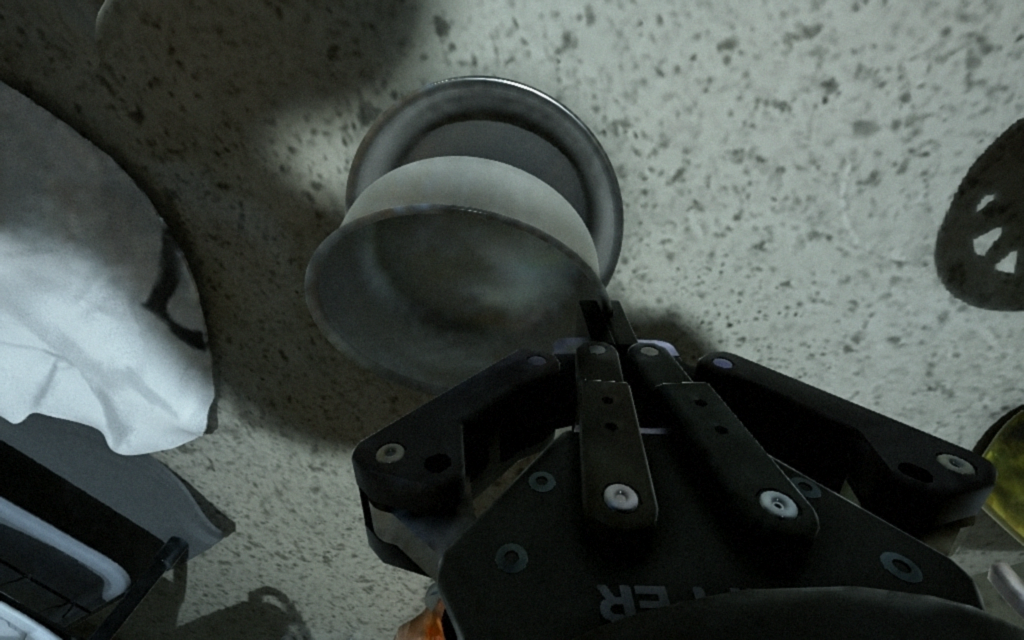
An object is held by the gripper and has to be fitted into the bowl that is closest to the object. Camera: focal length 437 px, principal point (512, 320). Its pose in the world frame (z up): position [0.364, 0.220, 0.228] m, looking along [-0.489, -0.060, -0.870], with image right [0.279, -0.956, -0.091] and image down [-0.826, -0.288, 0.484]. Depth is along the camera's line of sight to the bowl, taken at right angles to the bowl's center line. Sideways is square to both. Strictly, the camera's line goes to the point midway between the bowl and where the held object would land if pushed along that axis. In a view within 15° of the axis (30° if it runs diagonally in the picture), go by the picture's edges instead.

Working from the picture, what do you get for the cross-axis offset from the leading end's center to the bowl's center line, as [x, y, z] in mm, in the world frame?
[-0.1, 0.7, 0.0]
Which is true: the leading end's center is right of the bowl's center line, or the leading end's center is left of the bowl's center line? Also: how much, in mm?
right, 0.6 mm
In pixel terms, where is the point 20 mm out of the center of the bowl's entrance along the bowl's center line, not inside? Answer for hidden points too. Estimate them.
(474, 249)
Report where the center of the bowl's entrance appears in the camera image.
(481, 235)
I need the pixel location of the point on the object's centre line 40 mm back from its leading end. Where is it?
(461, 325)
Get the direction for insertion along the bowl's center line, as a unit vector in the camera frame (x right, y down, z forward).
[0.09, -0.48, 0.87]
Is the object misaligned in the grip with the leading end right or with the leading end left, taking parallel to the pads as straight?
right
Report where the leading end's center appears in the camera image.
(474, 252)
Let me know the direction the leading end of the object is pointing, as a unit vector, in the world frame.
[0.36, 0.12, -0.92]
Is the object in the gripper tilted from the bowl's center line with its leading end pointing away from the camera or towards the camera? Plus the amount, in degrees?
towards, 20°
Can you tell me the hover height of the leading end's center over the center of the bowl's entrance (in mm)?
23.6 mm
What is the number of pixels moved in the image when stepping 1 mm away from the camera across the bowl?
2.0
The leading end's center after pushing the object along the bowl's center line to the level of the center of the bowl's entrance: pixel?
(482, 235)
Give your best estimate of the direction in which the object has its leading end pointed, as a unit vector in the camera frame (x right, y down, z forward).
[0.07, -0.78, 0.62]
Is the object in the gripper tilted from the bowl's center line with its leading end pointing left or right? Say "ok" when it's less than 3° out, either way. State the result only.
left
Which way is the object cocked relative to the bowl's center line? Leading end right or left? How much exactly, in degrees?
left, 10°
